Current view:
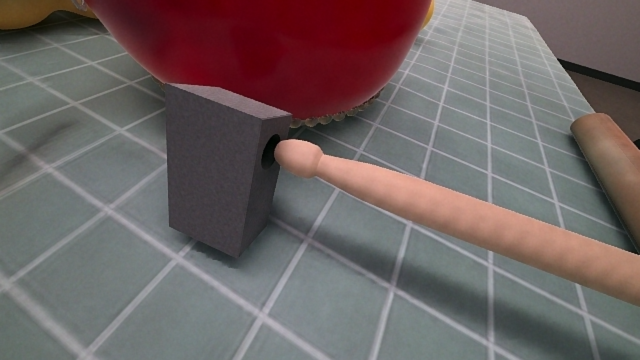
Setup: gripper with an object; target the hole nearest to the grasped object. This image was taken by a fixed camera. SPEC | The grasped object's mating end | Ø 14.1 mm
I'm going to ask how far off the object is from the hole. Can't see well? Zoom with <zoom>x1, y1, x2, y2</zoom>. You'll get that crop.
<zoom>210, 50, 410, 250</zoom>
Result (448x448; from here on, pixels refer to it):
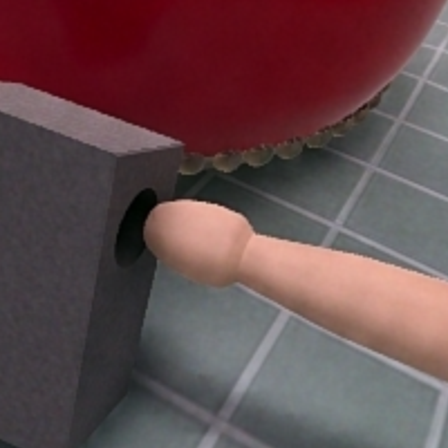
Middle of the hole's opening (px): [137, 228]
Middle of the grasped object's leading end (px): [150, 223]
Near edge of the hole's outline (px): [120, 222]
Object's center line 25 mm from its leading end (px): [280, 271]
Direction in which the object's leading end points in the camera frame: [-0.93, -0.35, 0.12]
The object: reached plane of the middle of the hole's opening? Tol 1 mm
Yes
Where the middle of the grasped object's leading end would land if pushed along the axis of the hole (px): [146, 222]
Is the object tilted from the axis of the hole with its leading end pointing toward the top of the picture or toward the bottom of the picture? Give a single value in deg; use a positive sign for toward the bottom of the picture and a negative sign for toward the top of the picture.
1
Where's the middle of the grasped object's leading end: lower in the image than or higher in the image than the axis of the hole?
Higher
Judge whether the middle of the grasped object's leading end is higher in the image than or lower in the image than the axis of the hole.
Higher
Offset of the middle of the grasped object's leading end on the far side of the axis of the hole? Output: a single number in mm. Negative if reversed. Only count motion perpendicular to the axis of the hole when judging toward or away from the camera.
2.8
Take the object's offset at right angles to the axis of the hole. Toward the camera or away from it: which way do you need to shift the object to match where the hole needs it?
Toward
